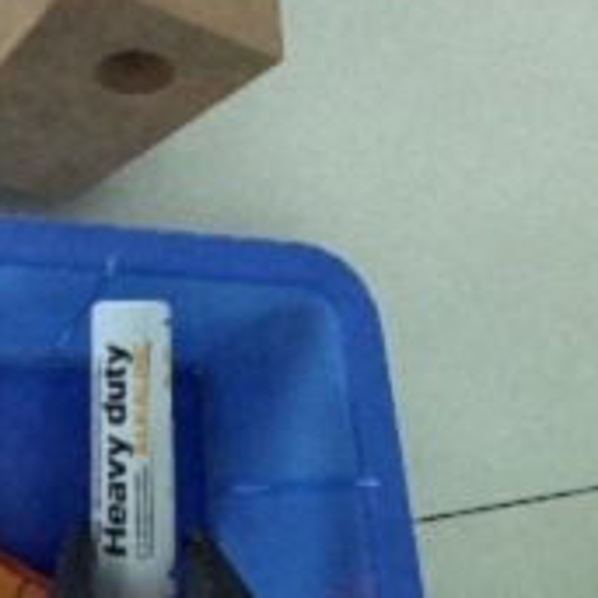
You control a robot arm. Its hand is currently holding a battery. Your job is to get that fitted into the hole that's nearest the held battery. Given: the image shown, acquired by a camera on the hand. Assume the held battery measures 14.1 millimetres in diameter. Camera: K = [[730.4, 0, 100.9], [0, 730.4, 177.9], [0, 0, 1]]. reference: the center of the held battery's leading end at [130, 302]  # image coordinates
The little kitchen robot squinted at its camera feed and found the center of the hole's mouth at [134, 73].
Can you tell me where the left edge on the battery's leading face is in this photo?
[92, 303]
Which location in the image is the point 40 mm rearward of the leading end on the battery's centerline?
[133, 539]
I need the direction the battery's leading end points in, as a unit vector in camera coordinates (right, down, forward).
[0.00, -0.97, 0.24]
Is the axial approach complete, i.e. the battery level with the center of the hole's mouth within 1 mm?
no
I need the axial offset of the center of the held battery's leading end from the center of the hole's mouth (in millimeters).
49 mm
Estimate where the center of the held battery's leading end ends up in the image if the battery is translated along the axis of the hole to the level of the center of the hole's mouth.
[133, 79]
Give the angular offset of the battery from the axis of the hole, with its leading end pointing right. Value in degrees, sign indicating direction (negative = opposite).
-1
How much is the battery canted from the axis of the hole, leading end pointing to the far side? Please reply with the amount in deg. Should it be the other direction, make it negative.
-11
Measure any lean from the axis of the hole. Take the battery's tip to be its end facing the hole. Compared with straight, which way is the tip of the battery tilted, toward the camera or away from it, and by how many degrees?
Toward the camera, 11°
